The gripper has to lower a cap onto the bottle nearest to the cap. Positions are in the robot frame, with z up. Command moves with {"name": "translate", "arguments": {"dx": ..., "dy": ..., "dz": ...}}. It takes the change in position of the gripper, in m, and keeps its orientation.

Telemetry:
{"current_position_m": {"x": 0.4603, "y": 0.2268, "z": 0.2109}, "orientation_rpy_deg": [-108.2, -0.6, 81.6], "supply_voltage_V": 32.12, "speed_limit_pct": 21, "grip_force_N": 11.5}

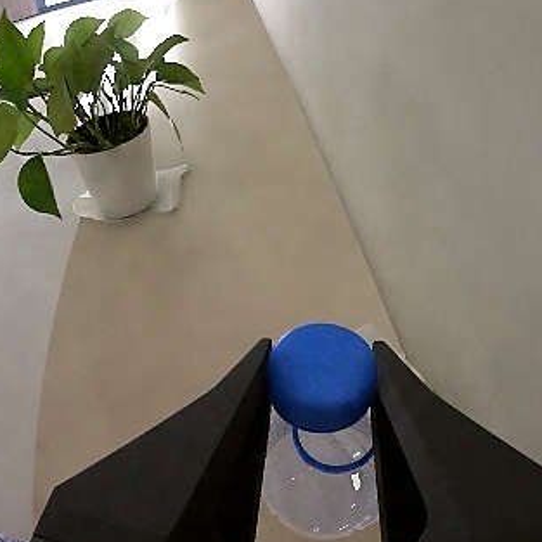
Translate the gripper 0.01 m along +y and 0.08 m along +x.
{"name": "translate", "arguments": {"dx": 0.0800, "dy": 0.0100, "dz": 0.0000}}
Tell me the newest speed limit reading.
21%
